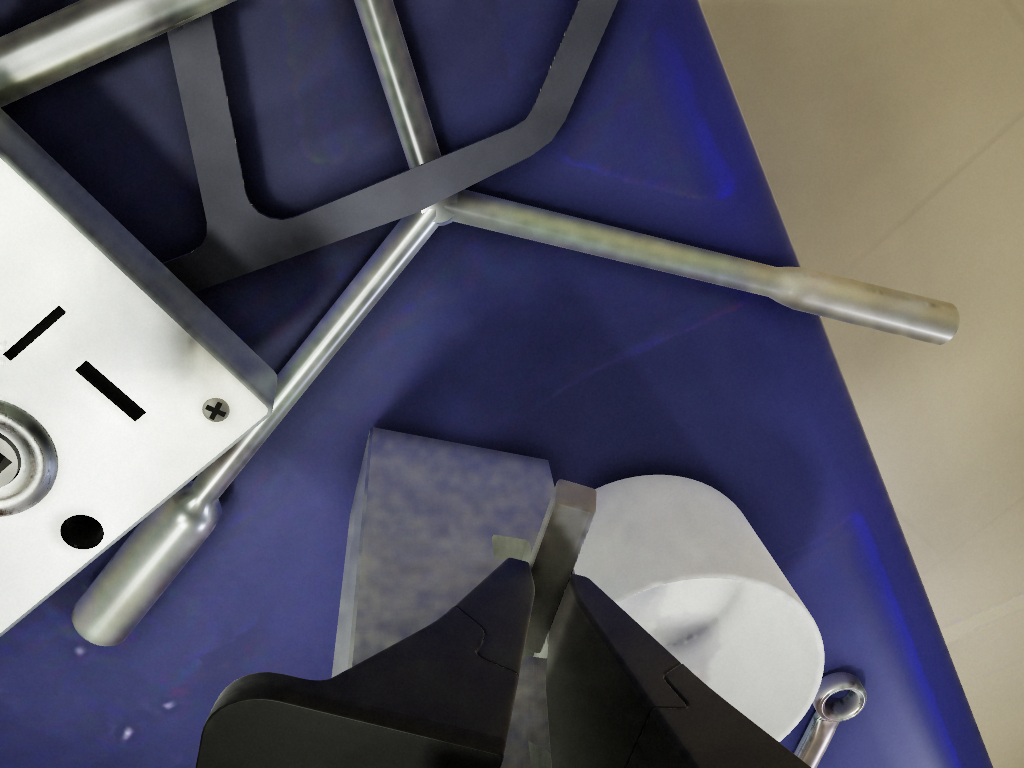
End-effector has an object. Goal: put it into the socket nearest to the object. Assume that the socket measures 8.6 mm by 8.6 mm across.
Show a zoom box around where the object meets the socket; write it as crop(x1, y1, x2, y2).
crop(370, 510, 600, 740)
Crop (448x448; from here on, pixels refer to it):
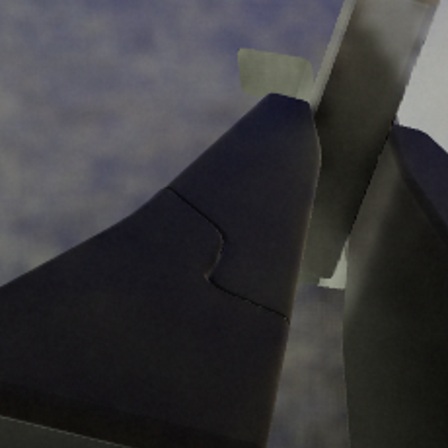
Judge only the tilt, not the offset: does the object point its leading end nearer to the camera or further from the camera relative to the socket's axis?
further
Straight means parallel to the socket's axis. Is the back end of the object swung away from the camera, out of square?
No
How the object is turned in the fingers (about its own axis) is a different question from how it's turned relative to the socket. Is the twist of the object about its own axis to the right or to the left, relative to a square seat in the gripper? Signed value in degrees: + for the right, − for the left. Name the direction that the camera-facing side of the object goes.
-3
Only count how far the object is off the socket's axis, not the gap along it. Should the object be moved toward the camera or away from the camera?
away from the camera
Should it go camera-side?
No.
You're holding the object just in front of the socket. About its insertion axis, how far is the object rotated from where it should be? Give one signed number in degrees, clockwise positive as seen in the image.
+11°
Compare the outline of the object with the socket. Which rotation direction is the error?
Clockwise
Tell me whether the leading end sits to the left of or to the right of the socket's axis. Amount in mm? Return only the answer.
0.5 mm left
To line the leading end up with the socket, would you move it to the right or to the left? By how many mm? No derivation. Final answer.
0.5 mm right
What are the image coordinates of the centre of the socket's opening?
(303, 252)
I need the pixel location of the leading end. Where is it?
(299, 246)
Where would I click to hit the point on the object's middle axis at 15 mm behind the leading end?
(344, 127)
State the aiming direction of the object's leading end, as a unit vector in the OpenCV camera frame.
[-0.26, 0.84, 0.48]
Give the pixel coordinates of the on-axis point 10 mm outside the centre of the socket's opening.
(331, 171)
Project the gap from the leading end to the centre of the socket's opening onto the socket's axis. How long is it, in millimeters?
3.8 mm
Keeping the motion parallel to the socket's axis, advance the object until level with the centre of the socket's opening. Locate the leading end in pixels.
(289, 276)
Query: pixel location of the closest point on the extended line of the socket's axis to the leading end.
(313, 222)
